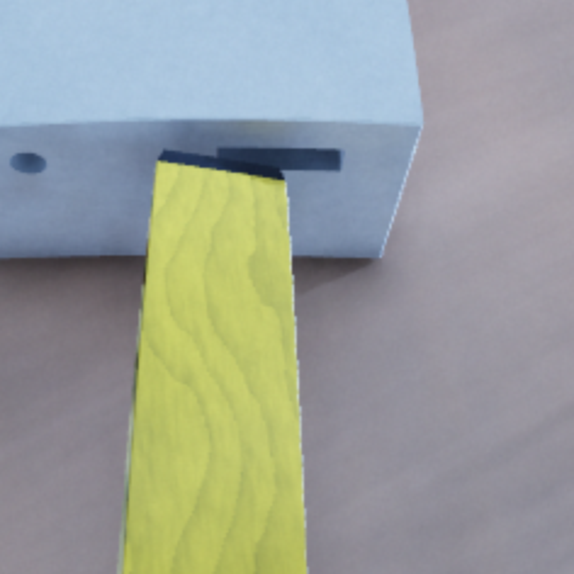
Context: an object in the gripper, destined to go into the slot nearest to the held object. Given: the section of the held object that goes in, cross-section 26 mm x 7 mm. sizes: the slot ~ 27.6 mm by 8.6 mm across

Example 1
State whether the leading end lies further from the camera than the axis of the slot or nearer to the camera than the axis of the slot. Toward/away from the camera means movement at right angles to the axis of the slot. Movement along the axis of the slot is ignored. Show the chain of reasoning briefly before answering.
Leading end at (221,159), slot at (279,159)
Gap along the axis ≈ 7.6 mm
Pushed straight in, it lands at (222,129)
Its miss has a component of 28.7 px nearer to the camera
Scale that way ≈ 2.71 px/mm
Offset = 28.7 / 2.71 = 10.6 mm
Final answer: Nearer
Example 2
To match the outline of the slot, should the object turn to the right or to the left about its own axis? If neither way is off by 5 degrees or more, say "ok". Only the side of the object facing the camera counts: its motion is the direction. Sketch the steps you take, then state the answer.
Across its leading end, its midline runs from (161,150) to (279,169)
Matched to the slot, that would run from (161,159) to (281,159)
So it's rolled about 12° to the right
Final answer: Left
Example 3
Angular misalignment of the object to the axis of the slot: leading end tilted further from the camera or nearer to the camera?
Further
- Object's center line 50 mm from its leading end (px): (214,366)
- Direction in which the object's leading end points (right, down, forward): [0.02, -0.89, 0.45]
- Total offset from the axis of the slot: 16.1 mm
